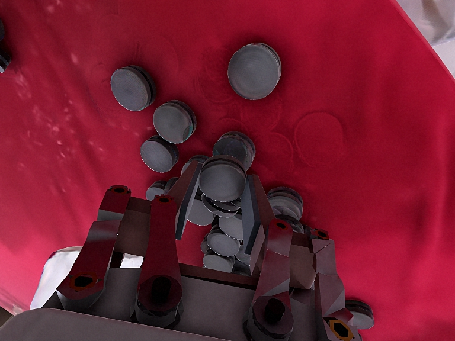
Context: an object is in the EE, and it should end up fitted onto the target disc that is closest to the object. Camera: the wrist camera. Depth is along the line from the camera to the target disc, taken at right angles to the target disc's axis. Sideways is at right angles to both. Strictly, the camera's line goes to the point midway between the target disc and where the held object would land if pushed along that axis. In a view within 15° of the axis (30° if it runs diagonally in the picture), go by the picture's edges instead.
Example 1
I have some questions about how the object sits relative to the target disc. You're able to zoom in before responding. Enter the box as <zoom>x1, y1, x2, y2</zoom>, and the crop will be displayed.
<zoom>180, 110, 280, 210</zoom>
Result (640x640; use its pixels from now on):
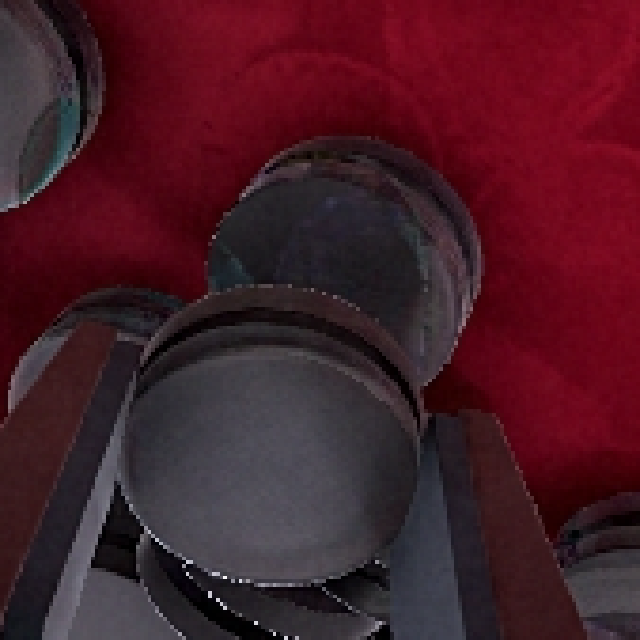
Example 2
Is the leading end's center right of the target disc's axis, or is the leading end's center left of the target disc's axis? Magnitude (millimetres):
1 mm right
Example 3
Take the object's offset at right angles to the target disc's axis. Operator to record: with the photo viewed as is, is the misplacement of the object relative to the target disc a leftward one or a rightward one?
Rightward
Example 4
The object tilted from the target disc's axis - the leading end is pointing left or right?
Left
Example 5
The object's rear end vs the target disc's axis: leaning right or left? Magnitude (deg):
12° right
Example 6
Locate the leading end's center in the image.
(278, 404)
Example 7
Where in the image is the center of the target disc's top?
(330, 299)
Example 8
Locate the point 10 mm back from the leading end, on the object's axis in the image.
(268, 459)
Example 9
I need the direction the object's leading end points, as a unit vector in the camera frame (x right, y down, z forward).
[0.10, -0.59, 0.80]
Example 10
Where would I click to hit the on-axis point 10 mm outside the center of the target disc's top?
(305, 339)
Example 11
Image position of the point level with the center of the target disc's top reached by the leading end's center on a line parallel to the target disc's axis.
(331, 315)
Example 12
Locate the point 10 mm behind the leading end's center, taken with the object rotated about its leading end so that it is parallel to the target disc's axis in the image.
(249, 453)
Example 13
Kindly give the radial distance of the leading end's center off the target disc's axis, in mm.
2
